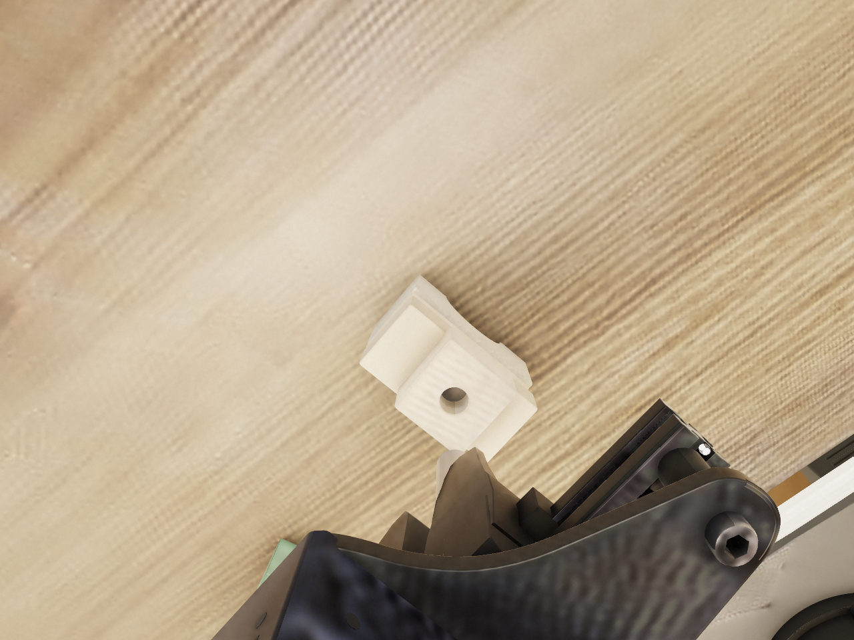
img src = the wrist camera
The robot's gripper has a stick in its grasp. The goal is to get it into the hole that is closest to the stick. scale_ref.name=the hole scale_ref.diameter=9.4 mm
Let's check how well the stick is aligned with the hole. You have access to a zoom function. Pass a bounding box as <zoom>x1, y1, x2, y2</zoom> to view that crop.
<zoom>370, 340, 580, 550</zoom>
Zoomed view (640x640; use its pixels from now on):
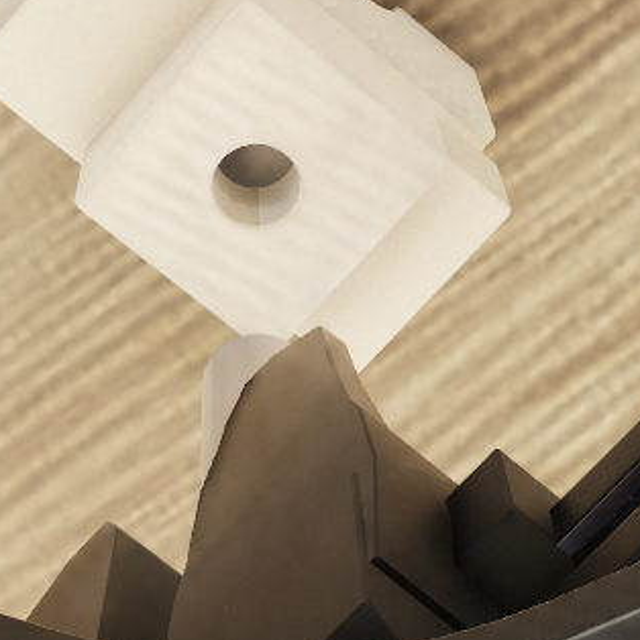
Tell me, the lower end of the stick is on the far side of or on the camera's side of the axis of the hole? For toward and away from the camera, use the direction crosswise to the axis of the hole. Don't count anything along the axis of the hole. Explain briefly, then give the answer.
Leading end at (258, 383), hole at (256, 187)
Gap along the axis ≈ 57.9 mm
Pushed straight in, it lands at (253, 147)
Its miss has a component of 40.4 px towards the camera
Scale that way ≈ 8.7 px/mm
Offset = 40.4 / 8.7 = 4.6 mm
Answer: Camera's side
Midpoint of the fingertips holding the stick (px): (276, 544)
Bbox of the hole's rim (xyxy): [211, 145, 300, 229]
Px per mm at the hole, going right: 9.2
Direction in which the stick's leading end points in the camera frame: [0.02, -0.24, 0.97]
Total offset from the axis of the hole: 4.7 mm
